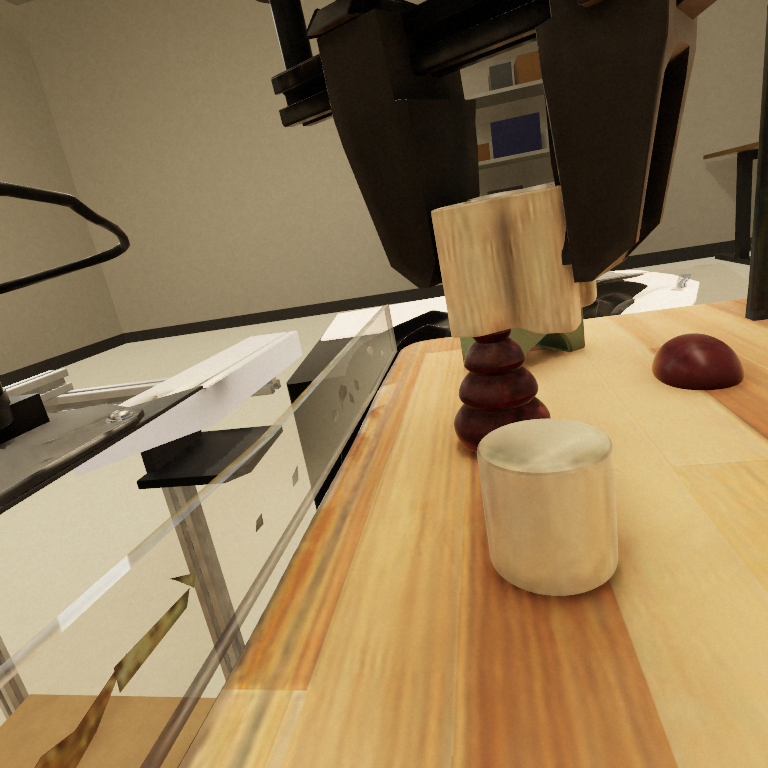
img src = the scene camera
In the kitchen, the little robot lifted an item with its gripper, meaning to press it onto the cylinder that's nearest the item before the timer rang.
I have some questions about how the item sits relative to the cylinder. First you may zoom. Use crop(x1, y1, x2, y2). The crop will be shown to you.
crop(290, 90, 740, 540)
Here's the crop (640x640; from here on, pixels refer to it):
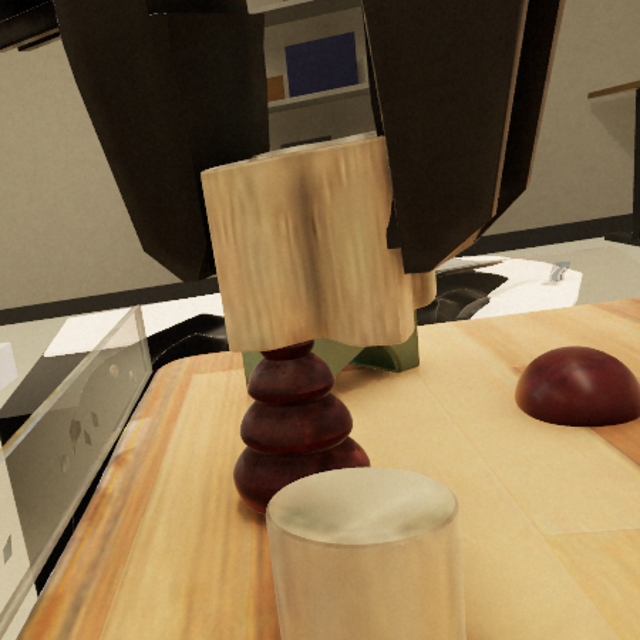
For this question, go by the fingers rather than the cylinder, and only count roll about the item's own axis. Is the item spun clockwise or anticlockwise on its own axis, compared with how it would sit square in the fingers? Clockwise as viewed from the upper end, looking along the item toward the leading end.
anticlockwise
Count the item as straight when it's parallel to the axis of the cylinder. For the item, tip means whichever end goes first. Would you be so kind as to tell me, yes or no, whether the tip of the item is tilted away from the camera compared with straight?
Yes
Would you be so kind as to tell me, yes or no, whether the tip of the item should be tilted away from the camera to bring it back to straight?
No
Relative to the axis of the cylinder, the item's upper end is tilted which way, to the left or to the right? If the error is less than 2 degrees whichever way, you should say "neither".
neither
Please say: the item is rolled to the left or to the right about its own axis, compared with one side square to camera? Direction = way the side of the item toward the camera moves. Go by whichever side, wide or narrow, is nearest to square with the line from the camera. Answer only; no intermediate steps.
left
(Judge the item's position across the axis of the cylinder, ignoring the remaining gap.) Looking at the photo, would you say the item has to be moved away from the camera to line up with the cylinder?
Yes
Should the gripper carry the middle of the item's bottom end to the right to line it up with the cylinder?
yes
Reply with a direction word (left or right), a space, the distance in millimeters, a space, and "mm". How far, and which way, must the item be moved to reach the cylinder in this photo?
right 0.9 mm
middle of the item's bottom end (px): (336, 322)
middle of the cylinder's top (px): (358, 500)
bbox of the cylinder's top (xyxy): [265, 465, 459, 545]
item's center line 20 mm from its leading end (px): (319, 179)
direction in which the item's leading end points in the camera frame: [0.20, 0.92, 0.33]
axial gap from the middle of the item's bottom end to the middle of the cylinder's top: 28.9 mm
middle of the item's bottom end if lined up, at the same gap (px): (342, 319)
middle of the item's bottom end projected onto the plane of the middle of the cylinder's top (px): (352, 504)
